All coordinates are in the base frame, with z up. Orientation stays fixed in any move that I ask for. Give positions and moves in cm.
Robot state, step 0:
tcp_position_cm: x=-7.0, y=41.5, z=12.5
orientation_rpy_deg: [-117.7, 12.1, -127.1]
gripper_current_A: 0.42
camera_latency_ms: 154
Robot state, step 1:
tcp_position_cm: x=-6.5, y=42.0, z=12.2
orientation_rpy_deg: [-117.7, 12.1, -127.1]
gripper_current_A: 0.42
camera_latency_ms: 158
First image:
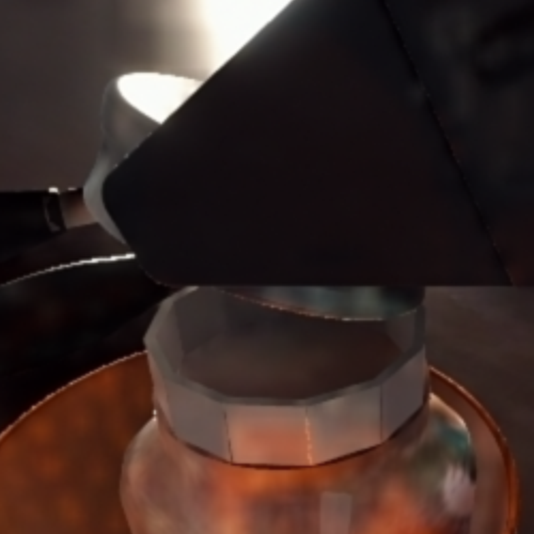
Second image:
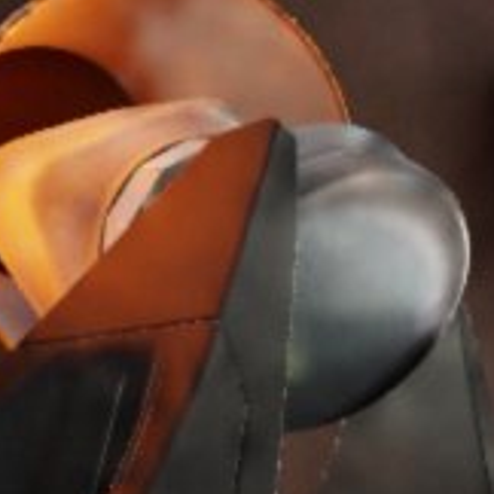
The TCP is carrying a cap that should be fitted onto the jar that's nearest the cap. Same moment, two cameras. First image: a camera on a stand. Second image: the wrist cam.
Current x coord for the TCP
-6.5 cm

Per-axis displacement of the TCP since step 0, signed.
x=0.5, y=0.5, z=-0.3
